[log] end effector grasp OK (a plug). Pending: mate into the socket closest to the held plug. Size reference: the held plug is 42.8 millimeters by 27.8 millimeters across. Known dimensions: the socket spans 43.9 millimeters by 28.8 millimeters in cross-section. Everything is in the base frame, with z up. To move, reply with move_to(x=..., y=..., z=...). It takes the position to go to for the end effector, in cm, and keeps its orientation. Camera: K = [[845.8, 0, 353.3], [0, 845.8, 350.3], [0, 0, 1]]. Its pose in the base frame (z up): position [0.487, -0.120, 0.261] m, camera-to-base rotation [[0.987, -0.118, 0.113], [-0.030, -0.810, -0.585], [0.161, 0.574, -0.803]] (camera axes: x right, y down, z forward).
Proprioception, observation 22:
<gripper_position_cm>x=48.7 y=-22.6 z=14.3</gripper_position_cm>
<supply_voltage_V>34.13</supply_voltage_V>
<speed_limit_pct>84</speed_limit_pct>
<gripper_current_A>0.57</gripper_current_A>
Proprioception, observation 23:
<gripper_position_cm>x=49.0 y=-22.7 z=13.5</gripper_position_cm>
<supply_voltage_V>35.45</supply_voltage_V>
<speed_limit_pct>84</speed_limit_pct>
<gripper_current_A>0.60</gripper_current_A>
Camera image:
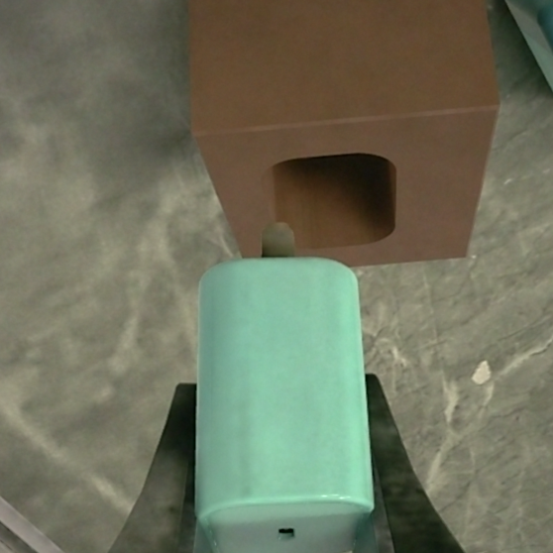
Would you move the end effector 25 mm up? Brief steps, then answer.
Now at x=49.0 y=-22.7 z=13.5
Move by x=0.0 y=0.0 z=2.5
x: 49.0 + 0.0 = 49.0
y: -22.7 + 0.0 = -22.7
z: 13.5 + 2.5 = 16.0
So: move_to(x=49.0, y=-22.7, z=16.0)

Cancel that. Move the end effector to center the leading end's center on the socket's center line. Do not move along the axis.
move_to(x=50.3, y=-24.3, z=12.5)
